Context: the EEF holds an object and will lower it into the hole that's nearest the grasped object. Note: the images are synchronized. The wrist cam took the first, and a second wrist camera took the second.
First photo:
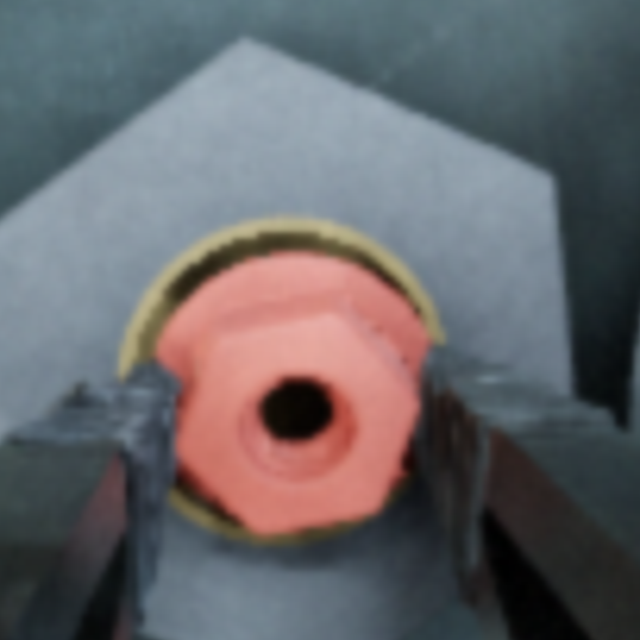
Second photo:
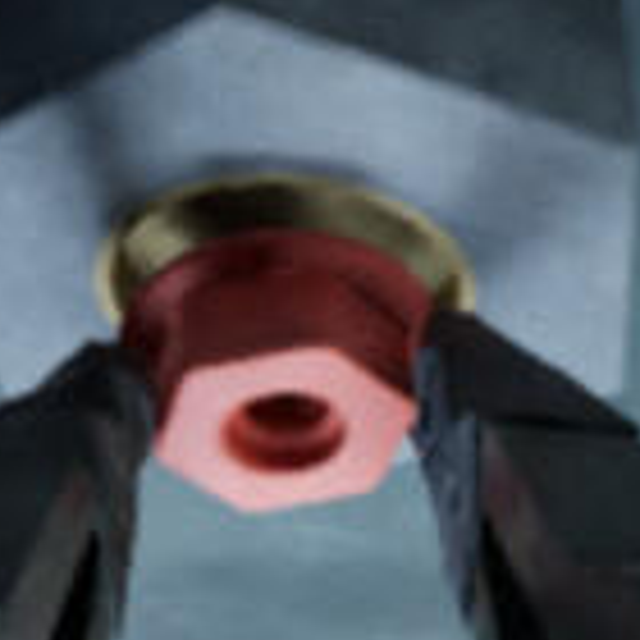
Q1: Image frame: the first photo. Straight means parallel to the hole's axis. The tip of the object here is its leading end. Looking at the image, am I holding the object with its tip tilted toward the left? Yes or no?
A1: No
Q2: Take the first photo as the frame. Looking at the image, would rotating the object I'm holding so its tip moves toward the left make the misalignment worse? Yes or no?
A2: No
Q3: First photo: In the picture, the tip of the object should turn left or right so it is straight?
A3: left
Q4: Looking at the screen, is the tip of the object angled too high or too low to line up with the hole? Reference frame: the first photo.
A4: Too high
